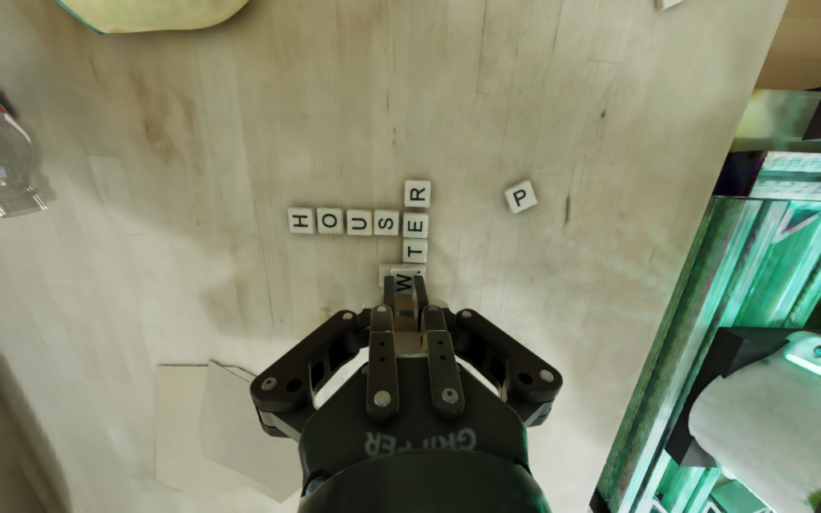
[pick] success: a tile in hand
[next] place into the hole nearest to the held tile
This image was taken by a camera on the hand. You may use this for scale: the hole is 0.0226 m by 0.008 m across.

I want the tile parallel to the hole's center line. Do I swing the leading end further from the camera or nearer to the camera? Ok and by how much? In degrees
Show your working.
If it were straight, the tile would be seen about 64° from end-on
It's seen about 62° from end-on
Its back end leans 64 - 62 = 2° nearer to the camera, so its leading end points further from the camera
So: 2° nearer

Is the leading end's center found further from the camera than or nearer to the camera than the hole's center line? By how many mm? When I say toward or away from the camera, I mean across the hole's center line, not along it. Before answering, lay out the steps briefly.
Leading end at (403, 293), hole at (413, 313)
Gap along the axis ≈ 17.0 mm
Pushed straight in, it lands at (402, 313)
Its miss has a component of 0.2 px further from the camera
Scale that way ≈ 0.67 px/mm
Offset = 0.2 / 0.67 = 0.3 mm
So: 0.3 mm further

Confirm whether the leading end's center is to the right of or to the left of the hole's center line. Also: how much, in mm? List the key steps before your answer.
Leading end at (403, 293), hole at (413, 313)
Gap along the axis ≈ 17.0 mm
Pushed straight in, it lands at (402, 313)
Its miss has a component of 10.4 px to the left
Scale that way ≈ 1.3 px/mm
Offset = 10.4 / 1.3 = 8.0 mm
So: 8.0 mm left
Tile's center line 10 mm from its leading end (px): (403, 281)
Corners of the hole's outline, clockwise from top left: (398, 310), (427, 311), (428, 317), (398, 315)
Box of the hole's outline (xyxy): [398, 310, 428, 317]
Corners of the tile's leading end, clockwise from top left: (390, 291), (415, 291), (416, 294), (390, 294)
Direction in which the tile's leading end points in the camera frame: [-0.04, 0.94, 0.34]
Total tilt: 2°
